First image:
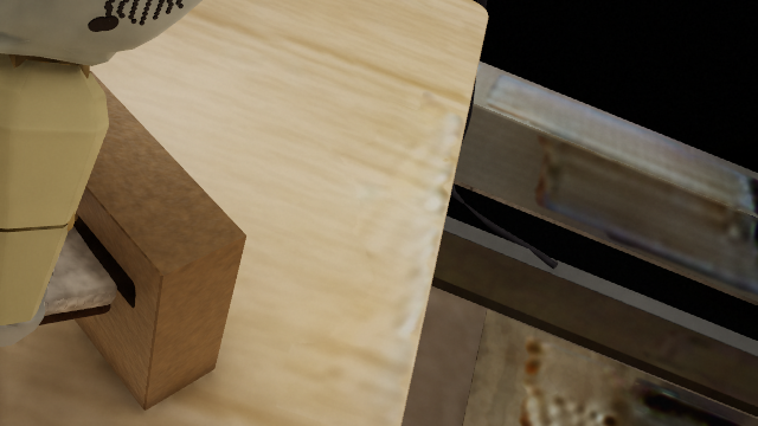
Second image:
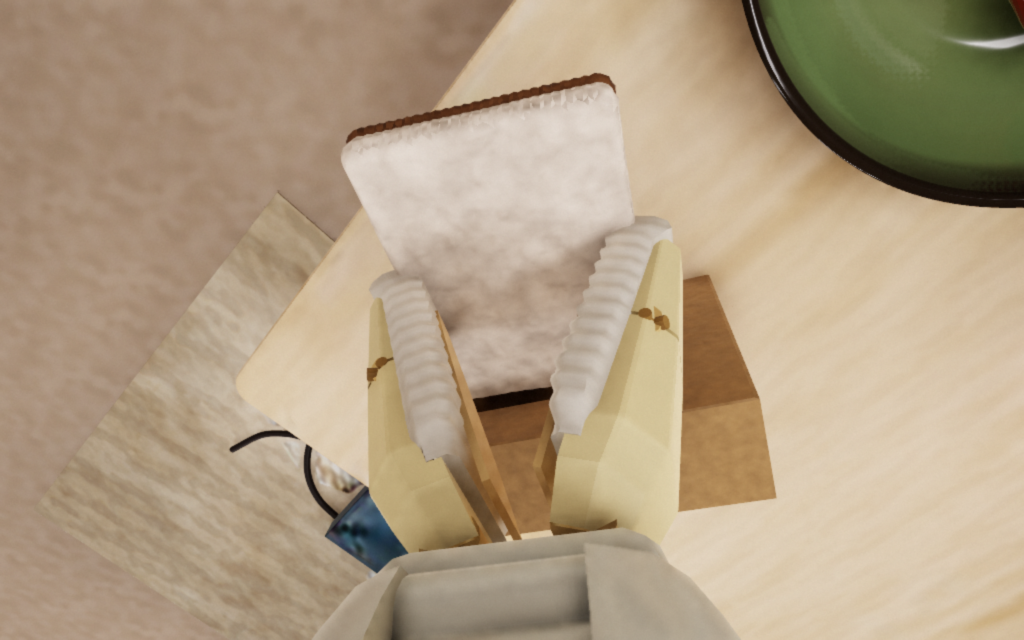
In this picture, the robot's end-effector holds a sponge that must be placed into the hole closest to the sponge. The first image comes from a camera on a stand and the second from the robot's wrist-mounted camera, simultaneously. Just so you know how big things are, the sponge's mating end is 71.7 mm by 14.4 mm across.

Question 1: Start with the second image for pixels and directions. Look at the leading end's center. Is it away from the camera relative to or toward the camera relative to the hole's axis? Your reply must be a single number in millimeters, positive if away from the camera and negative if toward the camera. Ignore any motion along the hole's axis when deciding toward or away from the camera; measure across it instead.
0.2

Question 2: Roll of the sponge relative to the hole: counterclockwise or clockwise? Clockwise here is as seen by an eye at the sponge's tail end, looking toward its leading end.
counterclockwise

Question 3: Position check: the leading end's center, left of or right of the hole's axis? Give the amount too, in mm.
left, 0.3 mm

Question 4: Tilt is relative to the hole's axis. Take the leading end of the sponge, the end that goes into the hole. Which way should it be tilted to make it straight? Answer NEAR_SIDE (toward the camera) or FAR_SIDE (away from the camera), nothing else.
NEAR_SIDE

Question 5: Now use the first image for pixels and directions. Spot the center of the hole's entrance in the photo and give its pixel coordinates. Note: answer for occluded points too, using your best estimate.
(86, 238)

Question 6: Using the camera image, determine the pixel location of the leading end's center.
(76, 242)

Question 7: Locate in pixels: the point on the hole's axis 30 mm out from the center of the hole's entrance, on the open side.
(15, 267)

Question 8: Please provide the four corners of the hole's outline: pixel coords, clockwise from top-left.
(40, 169), (136, 285), (134, 310), (41, 196)

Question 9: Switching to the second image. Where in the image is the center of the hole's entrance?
(558, 385)

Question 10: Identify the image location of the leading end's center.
(554, 375)

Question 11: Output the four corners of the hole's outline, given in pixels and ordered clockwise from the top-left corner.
(467, 391), (657, 354), (661, 378), (459, 416)

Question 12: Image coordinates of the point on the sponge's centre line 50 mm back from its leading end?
(522, 274)

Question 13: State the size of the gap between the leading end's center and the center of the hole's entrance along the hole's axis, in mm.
4.3 mm

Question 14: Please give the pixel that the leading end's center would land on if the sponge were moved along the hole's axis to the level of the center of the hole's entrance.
(557, 385)

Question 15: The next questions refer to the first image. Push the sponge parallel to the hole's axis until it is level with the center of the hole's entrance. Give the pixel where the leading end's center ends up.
(86, 238)

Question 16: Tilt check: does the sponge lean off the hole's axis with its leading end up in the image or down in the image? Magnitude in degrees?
down, 15°
